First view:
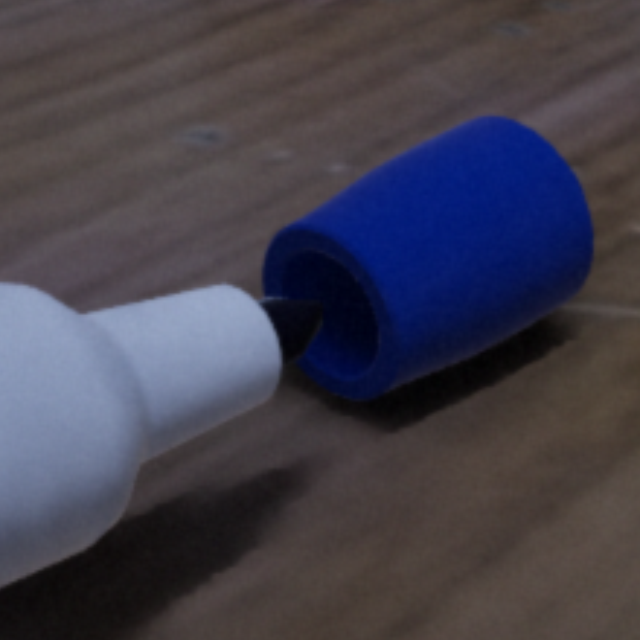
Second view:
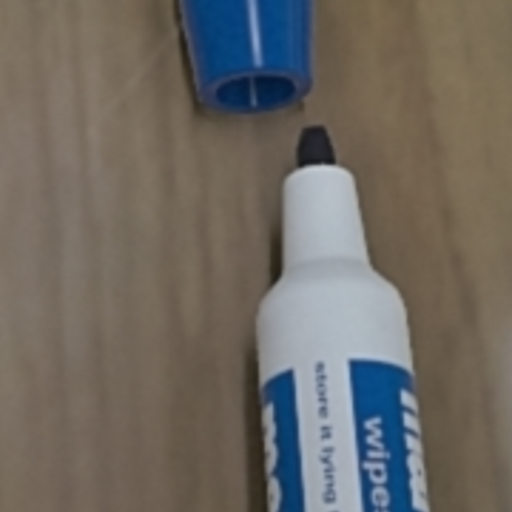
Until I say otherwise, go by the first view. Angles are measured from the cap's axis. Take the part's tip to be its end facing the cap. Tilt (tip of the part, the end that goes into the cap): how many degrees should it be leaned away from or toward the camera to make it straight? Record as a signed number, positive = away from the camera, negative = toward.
-5°

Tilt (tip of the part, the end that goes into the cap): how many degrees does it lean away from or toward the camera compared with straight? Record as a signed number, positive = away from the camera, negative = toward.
5°

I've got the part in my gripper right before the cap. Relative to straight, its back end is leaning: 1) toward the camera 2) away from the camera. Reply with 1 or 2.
1

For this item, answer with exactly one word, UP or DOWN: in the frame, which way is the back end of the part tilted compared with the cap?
UP

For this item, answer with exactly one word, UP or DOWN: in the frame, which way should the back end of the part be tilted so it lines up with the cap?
DOWN

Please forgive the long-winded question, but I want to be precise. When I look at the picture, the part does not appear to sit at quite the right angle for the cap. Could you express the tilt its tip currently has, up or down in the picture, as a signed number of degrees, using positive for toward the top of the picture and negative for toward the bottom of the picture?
-6°

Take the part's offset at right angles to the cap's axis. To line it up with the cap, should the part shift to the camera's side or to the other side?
the other side

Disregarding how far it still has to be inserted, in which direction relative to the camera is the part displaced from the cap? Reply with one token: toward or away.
toward
